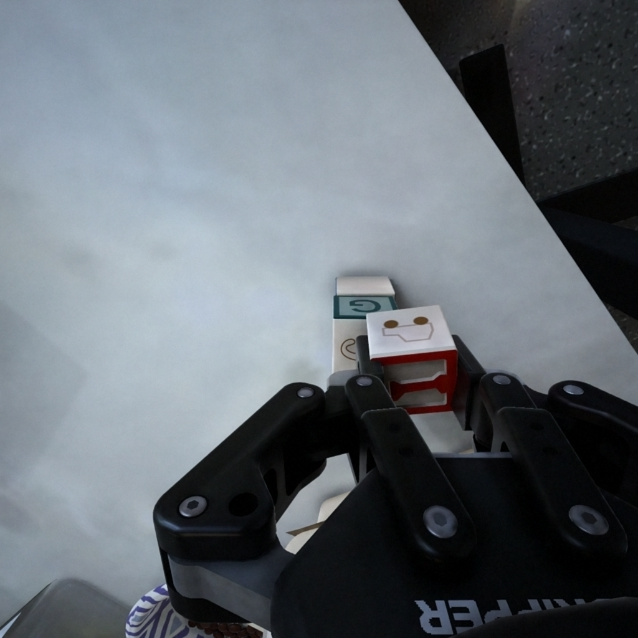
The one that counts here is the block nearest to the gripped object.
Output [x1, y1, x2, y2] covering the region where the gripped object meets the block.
[260, 210, 490, 440]
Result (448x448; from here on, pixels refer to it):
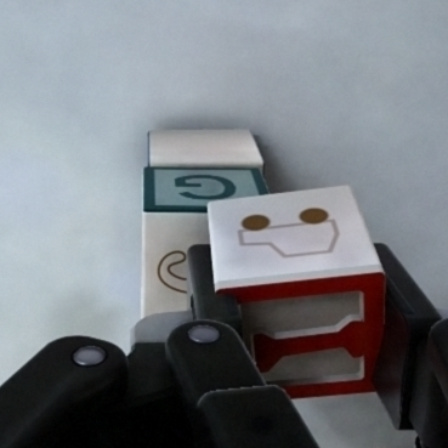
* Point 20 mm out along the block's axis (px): (214, 316)
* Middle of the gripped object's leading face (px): (282, 248)
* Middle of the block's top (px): (207, 271)
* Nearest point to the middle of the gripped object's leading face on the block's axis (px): (208, 279)

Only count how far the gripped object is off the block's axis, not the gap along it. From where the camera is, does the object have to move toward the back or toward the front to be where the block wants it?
back

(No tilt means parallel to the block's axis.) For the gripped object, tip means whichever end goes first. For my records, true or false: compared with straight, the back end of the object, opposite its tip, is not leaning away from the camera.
False
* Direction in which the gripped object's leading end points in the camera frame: [0.05, -0.55, 0.83]

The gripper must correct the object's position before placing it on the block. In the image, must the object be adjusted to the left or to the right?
To the left

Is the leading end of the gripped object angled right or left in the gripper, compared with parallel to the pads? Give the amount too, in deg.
Right, 2°

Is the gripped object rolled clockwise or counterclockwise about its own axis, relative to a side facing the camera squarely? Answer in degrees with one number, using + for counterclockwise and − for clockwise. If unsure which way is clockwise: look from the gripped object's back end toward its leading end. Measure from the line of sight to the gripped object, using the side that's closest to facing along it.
-6
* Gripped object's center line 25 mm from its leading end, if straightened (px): (303, 304)
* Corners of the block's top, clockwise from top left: (141, 209), (279, 211), (269, 330), (140, 328)
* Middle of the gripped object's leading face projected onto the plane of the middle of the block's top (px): (279, 241)

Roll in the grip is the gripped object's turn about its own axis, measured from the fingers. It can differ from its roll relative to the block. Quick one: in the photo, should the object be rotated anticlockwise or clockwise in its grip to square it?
It should be rotated clockwise in its grip.

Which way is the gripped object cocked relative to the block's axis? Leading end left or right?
Right

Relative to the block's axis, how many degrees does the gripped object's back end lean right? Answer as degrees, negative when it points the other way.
-4

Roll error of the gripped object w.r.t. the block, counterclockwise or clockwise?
Counterclockwise
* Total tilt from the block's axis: 11°
